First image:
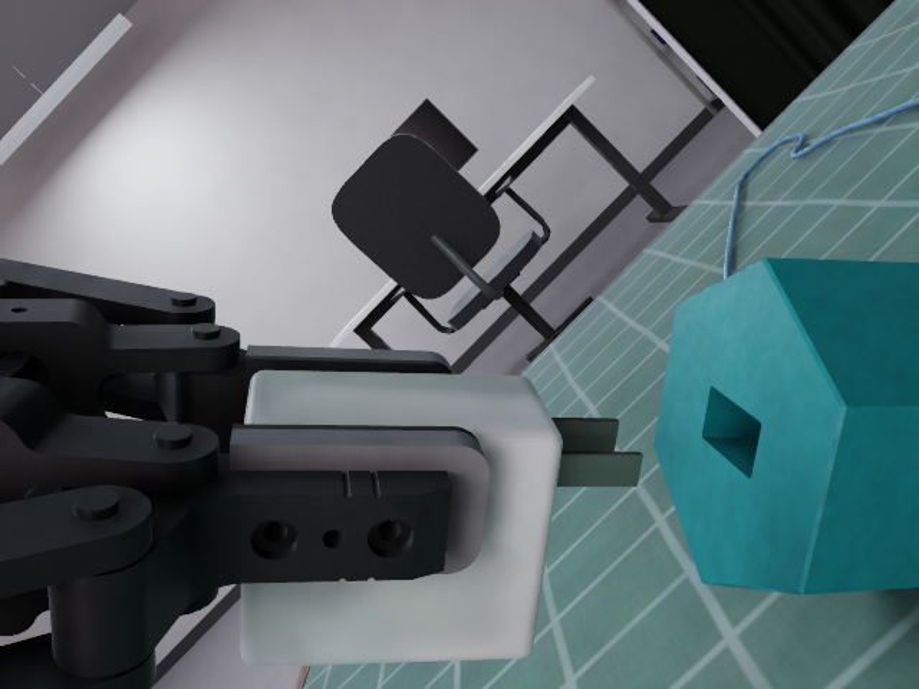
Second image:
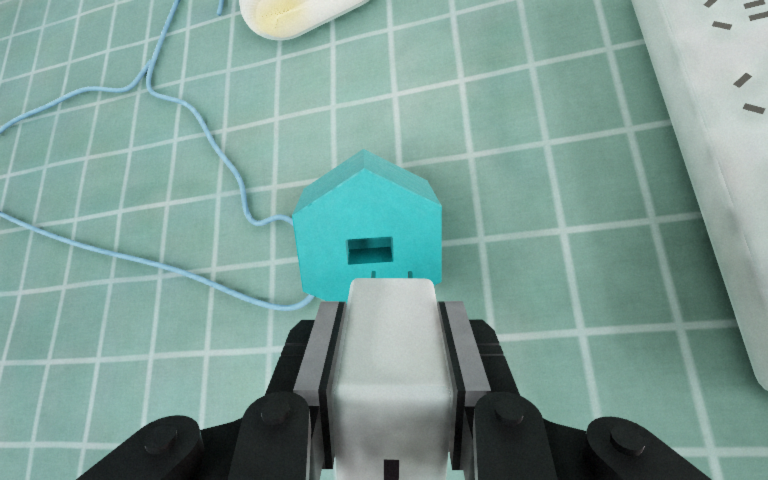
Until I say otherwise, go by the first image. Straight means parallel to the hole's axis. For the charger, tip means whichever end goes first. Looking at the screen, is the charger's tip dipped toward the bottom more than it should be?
Yes

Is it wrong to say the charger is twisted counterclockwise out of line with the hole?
Yes

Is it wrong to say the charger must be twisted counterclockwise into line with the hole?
No

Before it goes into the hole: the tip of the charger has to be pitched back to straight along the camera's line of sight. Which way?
Away from the lens

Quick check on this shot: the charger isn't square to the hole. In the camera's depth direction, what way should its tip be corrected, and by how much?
Away from the camera, 4°

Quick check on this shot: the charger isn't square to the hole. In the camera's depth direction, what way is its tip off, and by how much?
Toward the camera, 4°

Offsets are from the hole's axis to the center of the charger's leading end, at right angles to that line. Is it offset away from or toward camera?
Toward

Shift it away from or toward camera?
Away

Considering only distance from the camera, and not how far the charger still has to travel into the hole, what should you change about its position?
Move it farther from the camera

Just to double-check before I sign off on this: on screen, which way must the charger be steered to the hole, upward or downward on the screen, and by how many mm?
Upward, 3 mm

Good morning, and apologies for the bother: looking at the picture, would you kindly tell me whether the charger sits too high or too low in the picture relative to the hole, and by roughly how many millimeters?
Too low, by 3 mm

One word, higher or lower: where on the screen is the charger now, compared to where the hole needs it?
lower
